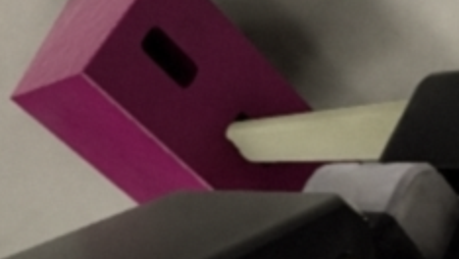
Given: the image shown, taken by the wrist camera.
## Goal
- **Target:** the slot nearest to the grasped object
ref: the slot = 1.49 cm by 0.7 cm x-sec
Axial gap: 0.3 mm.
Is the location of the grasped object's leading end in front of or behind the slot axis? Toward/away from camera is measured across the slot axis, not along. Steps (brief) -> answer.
Leading end at (237, 142), slot at (254, 140)
Gap along the axis ≈ 0.3 mm
Pushed straight in, it lands at (236, 142)
Its miss has a component of 17.8 px toward the viewer
Scale that way ≈ 3.28 px/mm
Offset = 17.8 / 3.28 = 5.4 mm
Answer: in front

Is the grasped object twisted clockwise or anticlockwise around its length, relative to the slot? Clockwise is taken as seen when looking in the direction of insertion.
clockwise

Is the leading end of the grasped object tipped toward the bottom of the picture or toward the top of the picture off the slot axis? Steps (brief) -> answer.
Leading end at (237, 142)
30 mm back along its center line: (336, 135)
If it were straight, that would be at (334, 126)
The difference has a component of 9.5 px toward the bottom of the picture
At about 5.05 px/mm, that's 9.5 / 5.05 = 1.9 mm
Its tail end leans asin(1.9 / 30) = 4° that way, so its leading end points toward the top of the picture
Answer: up
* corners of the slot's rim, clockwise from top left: (240, 108), (280, 148), (268, 171), (227, 132)
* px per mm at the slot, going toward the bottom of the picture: 4.3
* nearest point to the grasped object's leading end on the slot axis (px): (255, 140)
